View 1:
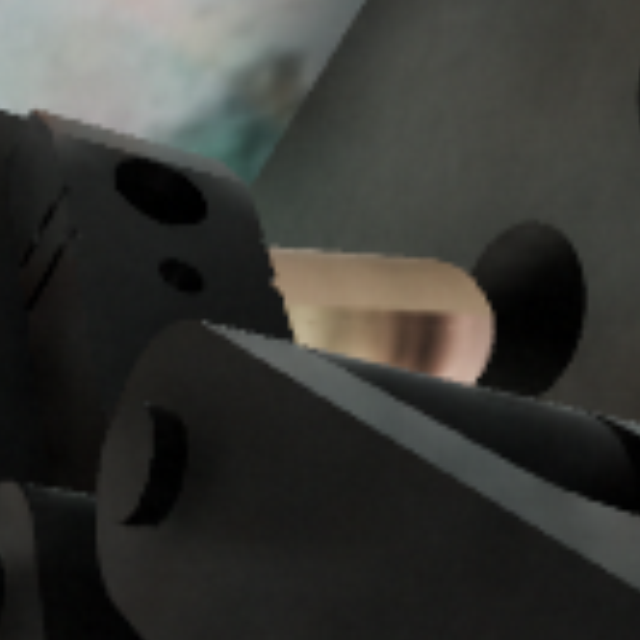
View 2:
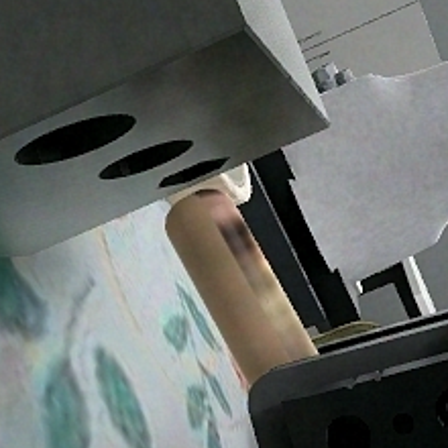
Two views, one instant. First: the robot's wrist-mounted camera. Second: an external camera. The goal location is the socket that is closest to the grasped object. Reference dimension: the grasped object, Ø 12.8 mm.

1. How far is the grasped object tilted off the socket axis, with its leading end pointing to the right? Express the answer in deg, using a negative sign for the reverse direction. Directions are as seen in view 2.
-7
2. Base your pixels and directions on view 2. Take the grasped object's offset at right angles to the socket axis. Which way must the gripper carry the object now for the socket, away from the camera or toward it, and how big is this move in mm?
Away from the camera, 1.6 mm.
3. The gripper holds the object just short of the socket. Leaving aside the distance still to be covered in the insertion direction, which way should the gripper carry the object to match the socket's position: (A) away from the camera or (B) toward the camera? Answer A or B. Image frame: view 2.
A
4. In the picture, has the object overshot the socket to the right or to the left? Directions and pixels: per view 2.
It has overshot to the right.
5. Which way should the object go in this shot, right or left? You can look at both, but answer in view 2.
It should go left.
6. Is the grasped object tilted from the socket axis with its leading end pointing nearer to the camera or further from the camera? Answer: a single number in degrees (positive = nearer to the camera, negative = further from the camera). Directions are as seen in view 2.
-2
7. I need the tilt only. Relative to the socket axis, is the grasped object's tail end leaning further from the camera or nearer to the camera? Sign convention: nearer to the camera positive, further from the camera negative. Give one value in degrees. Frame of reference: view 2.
+2
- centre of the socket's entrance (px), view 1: (519, 313)
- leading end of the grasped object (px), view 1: (462, 334)
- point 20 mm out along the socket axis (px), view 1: (341, 282)
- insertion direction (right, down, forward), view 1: [0.89, 0.12, 0.44]
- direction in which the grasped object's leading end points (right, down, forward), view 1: [0.85, 0.03, 0.53]
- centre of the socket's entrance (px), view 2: (146, 160)
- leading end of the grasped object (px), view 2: (188, 197)
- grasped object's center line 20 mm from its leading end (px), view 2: (244, 299)
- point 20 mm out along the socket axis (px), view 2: (187, 266)
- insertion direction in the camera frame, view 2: [-0.37, -0.92, 0.09]
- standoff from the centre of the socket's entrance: 9.0 mm
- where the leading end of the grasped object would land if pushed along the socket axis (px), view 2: (169, 149)
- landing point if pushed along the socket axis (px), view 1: (541, 346)
